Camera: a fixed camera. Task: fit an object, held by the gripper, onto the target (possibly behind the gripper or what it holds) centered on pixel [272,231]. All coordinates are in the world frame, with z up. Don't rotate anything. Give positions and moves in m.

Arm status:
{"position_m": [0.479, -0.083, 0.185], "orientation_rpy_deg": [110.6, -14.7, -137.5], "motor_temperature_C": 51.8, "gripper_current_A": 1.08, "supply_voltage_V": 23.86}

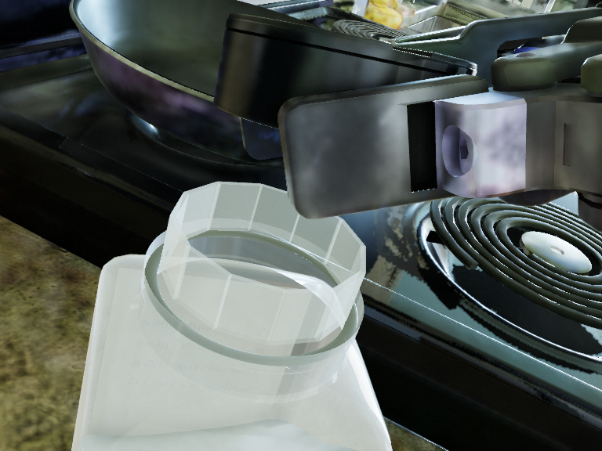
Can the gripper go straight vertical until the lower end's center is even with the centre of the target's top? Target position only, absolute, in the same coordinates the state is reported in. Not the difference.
[0.479, -0.083, 0.156]
